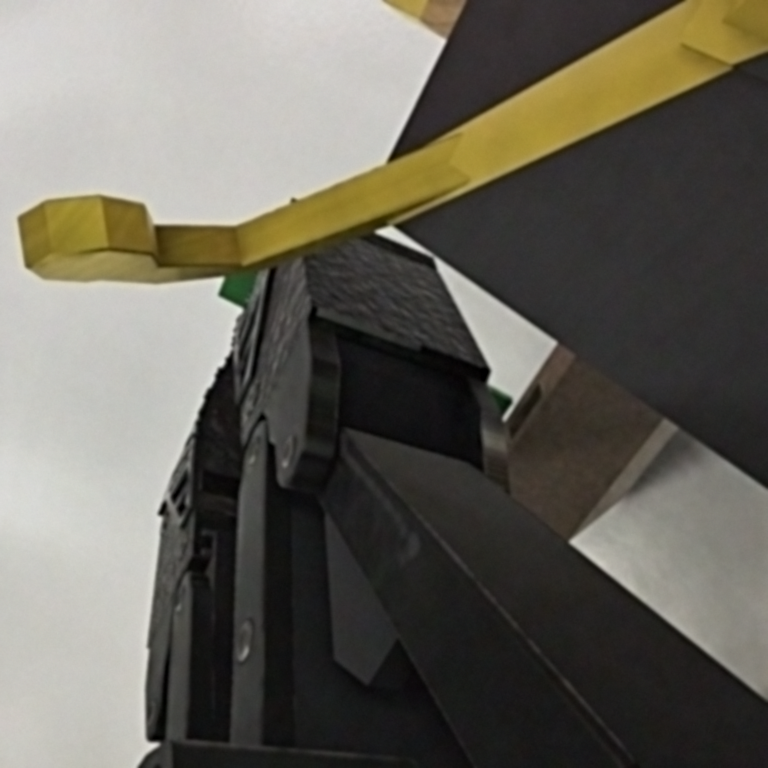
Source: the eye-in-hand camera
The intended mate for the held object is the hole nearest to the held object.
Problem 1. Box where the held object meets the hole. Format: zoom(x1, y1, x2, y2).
zoom(450, 370, 590, 510)
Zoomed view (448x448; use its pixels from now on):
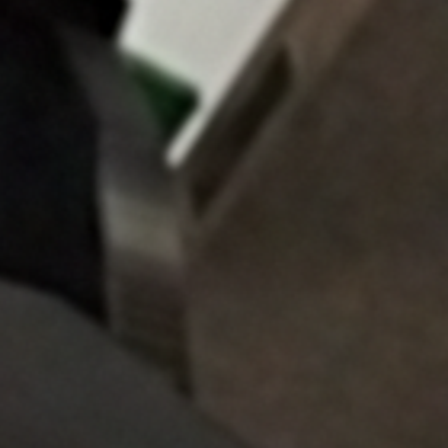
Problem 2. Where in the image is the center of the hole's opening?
x=239, y=133
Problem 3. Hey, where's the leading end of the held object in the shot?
x=171, y=143
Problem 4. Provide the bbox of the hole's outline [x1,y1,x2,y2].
[185, 37, 297, 231]
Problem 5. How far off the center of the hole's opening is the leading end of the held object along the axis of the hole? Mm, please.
1.6 mm
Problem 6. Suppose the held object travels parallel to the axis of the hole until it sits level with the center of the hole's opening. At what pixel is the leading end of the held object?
x=189, y=153
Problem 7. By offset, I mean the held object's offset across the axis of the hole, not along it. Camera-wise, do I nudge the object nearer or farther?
nearer
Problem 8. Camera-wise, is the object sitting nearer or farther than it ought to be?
farther
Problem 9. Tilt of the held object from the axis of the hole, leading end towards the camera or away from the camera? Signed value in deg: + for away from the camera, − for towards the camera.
0.5
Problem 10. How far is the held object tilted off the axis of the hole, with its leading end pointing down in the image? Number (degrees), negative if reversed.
-0.7
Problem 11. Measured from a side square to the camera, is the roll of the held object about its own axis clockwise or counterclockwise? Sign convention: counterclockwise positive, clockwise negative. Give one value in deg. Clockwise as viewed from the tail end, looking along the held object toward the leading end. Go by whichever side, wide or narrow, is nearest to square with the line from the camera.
-24.1
